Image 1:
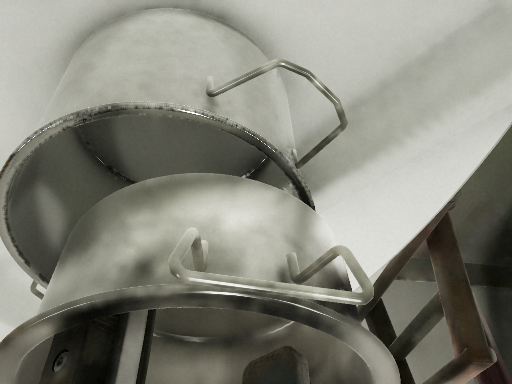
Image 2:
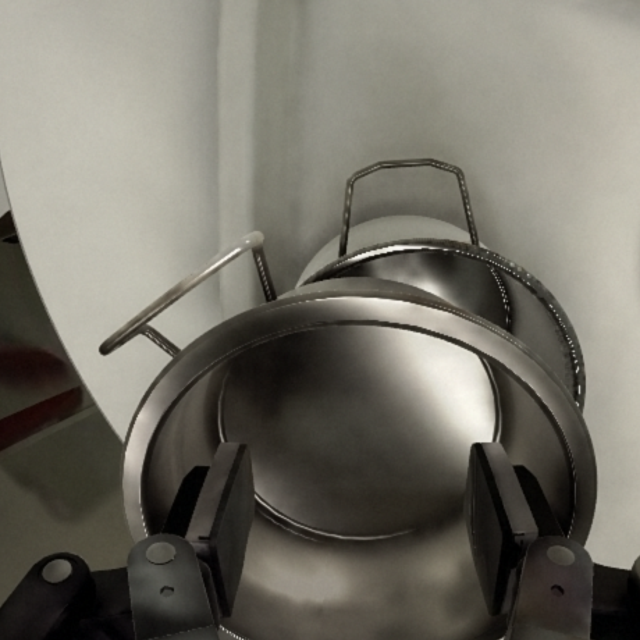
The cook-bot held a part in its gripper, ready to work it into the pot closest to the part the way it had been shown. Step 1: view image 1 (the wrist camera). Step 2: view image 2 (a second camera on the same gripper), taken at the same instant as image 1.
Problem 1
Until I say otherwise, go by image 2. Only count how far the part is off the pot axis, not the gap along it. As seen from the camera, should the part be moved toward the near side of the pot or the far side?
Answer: near

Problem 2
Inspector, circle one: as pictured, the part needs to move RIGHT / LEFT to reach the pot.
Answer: Right

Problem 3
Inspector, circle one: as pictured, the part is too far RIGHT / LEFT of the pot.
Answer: Left

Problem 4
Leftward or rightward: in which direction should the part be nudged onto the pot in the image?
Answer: Rightward
